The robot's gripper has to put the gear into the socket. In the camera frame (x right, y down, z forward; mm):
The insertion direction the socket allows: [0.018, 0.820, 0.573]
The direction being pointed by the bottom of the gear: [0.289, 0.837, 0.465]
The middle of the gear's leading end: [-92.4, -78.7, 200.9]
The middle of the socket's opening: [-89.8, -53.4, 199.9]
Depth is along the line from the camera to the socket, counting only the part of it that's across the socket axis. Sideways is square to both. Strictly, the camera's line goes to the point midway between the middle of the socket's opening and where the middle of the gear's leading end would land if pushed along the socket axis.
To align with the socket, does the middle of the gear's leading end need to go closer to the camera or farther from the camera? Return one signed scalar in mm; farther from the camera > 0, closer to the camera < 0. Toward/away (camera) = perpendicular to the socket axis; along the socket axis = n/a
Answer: -14.9
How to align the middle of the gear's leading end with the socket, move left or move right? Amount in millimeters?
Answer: left, 4.3 mm
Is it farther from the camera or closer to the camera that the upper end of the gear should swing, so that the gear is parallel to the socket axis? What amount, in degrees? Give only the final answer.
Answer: closer, 12 degrees
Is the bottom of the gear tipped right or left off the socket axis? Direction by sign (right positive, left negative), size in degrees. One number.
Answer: +12
